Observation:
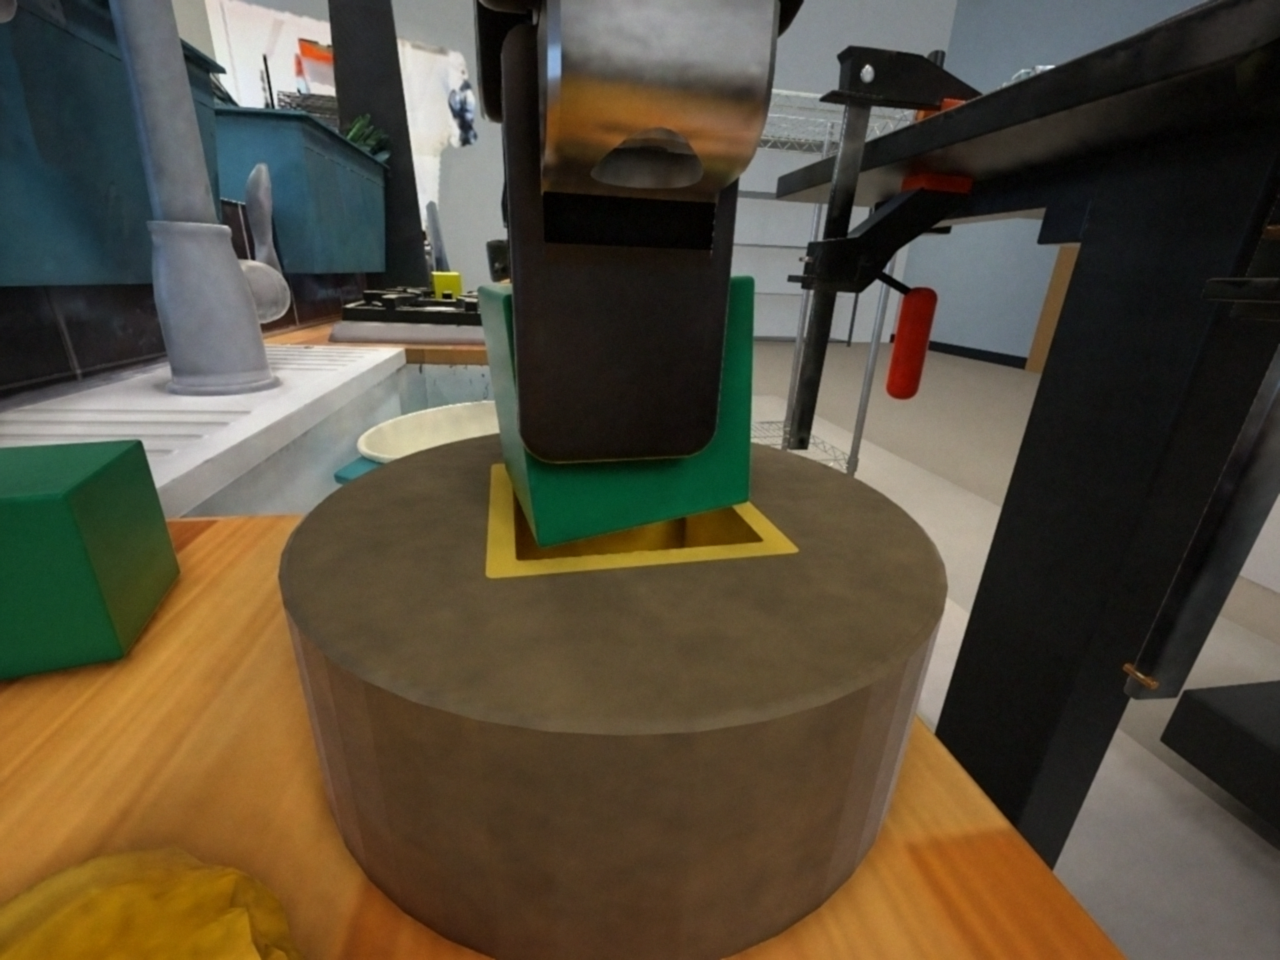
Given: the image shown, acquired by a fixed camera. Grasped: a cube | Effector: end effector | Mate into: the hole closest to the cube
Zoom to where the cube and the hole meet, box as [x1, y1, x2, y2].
[360, 250, 850, 740]
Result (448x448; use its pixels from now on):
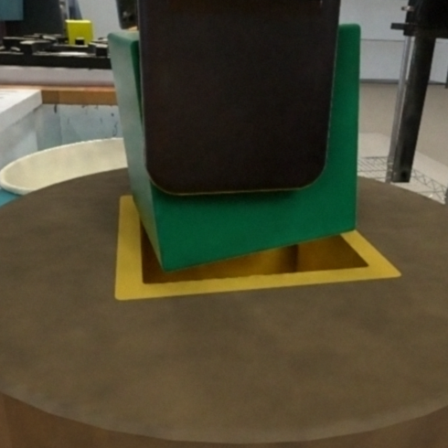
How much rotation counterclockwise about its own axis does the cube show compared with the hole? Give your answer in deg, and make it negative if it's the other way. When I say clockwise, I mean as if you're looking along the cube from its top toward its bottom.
7
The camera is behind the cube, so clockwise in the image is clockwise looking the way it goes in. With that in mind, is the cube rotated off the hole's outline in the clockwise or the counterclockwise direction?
It's rotated off in the counterclockwise direction.
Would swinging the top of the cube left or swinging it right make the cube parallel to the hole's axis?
right
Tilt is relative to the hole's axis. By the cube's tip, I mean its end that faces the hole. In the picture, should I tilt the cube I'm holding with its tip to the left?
Yes
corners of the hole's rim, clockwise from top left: [138, 200], [301, 194], [371, 266], [142, 284]
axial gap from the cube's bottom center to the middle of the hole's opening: 2 mm
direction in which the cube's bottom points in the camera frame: [0.05, 0.92, 0.38]
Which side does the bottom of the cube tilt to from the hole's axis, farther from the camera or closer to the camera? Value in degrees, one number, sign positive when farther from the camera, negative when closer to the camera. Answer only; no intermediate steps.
2
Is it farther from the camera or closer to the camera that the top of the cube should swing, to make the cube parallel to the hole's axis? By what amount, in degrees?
farther, 2°
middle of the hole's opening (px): [239, 229]
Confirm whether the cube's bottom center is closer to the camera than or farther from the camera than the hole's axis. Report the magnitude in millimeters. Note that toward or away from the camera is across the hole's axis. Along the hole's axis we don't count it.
farther, 2 mm
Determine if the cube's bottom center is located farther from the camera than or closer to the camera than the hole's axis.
farther
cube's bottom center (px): [234, 215]
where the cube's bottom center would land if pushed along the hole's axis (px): [234, 225]
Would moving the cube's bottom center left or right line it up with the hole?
right
